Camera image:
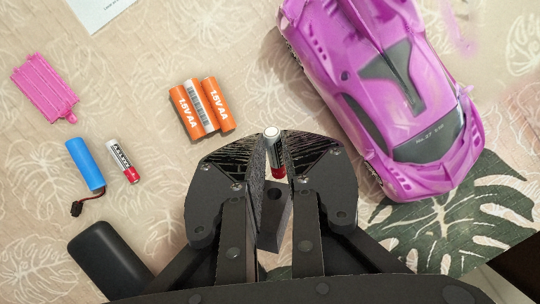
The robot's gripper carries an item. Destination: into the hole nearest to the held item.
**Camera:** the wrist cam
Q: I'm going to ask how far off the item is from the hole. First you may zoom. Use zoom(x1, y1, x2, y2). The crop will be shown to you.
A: zoom(220, 110, 320, 210)
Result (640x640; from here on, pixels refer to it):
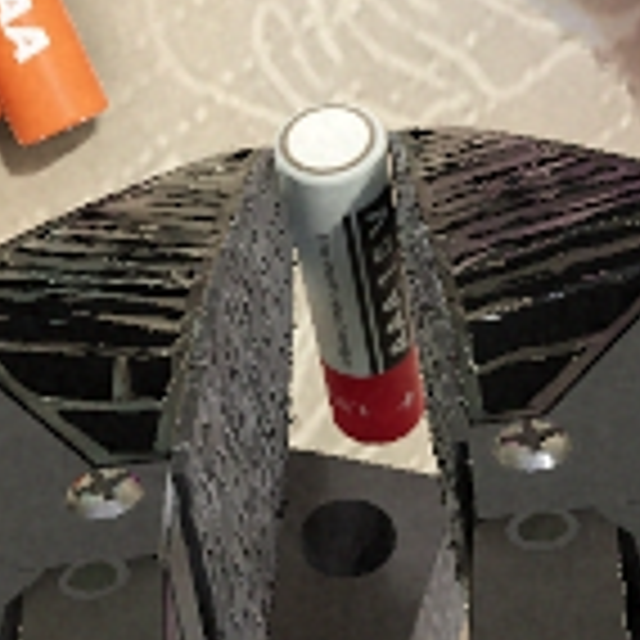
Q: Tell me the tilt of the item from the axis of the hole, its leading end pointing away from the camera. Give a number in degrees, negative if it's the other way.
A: 5
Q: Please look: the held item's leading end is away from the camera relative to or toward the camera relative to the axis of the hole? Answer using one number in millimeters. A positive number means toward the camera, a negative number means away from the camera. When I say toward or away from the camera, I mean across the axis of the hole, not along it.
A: 3
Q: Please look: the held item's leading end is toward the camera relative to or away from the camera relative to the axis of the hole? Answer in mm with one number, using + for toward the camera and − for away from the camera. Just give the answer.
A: 3
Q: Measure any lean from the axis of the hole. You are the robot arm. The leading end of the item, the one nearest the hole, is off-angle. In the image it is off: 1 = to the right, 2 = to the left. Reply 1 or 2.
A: 1
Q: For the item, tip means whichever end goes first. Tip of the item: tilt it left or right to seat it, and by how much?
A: Left by 4°
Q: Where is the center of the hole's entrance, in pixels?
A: (347, 537)
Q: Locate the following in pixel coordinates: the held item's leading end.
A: (379, 414)
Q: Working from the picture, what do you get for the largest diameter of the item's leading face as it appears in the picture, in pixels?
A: 91 px
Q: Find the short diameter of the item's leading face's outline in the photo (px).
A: 74 px
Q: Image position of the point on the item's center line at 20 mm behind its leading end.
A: (358, 302)
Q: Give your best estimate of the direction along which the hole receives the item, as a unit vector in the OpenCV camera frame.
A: [0.07, 0.71, 0.70]
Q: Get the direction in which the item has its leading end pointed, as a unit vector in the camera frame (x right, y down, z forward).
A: [0.13, 0.63, 0.76]
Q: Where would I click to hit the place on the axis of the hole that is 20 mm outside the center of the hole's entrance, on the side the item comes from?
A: (336, 430)
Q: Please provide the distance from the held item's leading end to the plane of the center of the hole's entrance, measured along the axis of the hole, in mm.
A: 26 mm
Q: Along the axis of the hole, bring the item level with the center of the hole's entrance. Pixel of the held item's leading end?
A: (390, 555)
